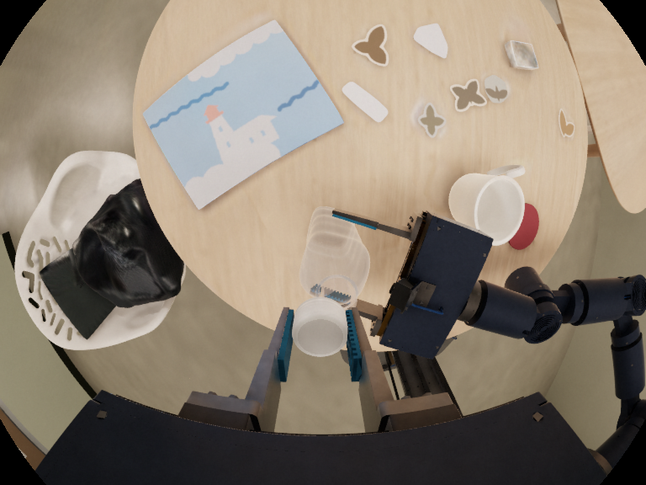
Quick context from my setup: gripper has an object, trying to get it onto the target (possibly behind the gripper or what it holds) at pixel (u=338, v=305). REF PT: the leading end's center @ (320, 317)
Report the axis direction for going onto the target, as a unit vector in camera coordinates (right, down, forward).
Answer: [0.00, -0.32, 0.95]

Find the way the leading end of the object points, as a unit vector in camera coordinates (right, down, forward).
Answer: [-0.01, -0.29, 0.96]

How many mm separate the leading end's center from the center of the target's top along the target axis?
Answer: 21.3 mm

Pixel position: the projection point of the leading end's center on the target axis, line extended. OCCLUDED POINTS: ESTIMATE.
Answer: (340, 322)

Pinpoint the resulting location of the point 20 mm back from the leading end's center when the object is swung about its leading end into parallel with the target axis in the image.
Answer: (320, 337)

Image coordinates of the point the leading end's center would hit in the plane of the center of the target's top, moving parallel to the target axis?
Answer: (320, 299)

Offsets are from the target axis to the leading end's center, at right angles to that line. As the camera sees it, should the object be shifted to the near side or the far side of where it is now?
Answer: the far side

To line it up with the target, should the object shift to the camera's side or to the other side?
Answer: the other side
